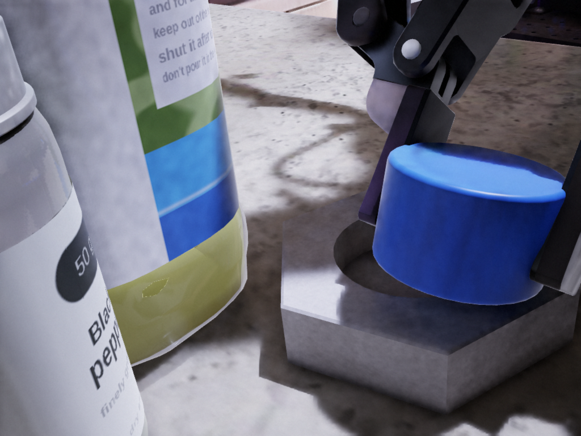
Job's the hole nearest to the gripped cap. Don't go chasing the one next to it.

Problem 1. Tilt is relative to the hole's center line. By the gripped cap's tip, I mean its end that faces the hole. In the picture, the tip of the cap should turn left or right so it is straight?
right

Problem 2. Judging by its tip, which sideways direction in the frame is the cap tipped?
Left

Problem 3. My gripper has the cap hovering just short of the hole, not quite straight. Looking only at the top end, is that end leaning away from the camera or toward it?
Away from the camera.

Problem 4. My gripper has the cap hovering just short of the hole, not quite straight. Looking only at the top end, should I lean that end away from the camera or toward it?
Toward the camera.

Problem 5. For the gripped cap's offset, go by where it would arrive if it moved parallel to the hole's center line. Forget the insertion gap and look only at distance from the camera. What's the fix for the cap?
Move it away from the camera.

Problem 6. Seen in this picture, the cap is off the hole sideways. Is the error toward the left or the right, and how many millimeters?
Toward the right, 10.6 mm
